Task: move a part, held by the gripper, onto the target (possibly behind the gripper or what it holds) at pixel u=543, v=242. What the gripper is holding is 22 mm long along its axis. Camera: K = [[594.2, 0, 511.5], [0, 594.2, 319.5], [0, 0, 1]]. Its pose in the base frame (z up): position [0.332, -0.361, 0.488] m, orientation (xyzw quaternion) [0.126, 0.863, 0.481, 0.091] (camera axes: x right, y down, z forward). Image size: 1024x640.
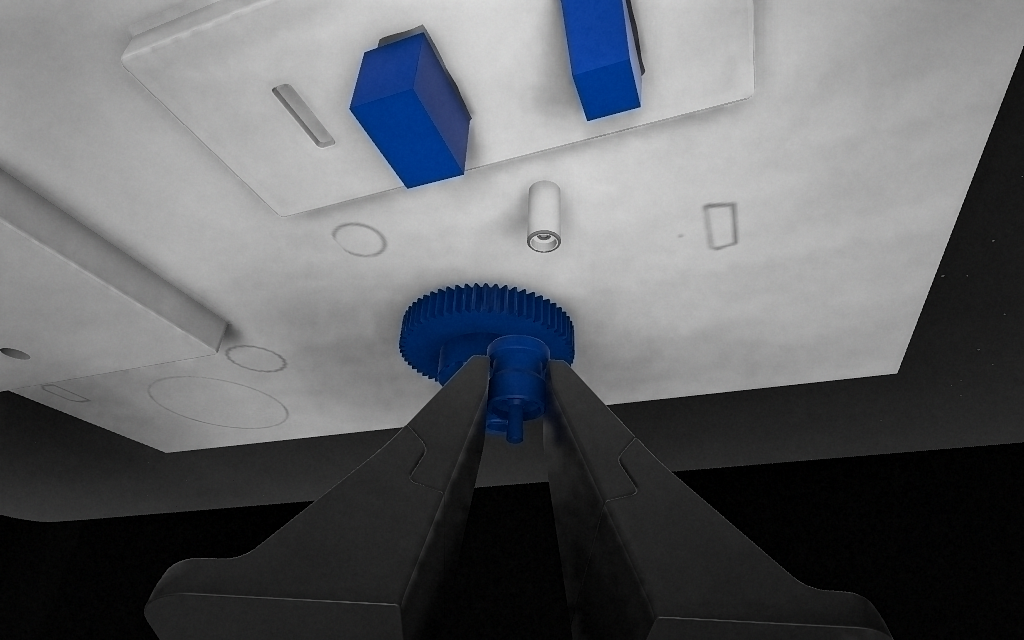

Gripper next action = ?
Move the part 5.5 mm right and 6.5 mm closer to the camera. Then push it straight on.

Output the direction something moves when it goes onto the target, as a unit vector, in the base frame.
[0.00, 0.00, -1.00]

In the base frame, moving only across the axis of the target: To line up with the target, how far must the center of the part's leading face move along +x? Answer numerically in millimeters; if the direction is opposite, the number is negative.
-7.1

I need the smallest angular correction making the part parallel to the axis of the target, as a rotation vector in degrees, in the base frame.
[-1, 0, 0]

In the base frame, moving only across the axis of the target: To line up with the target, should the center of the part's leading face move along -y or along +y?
-y

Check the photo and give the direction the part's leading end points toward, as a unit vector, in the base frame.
[0.00, 0.02, -1.00]

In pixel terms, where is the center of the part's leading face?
(518, 349)

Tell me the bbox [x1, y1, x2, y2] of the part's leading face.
[487, 333, 549, 364]

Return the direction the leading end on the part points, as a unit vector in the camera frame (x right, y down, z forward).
[0.04, -0.84, 0.54]

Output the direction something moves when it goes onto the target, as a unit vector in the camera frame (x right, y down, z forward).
[0.04, -0.85, 0.52]

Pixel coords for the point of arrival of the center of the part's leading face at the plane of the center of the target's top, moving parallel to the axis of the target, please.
(521, 258)
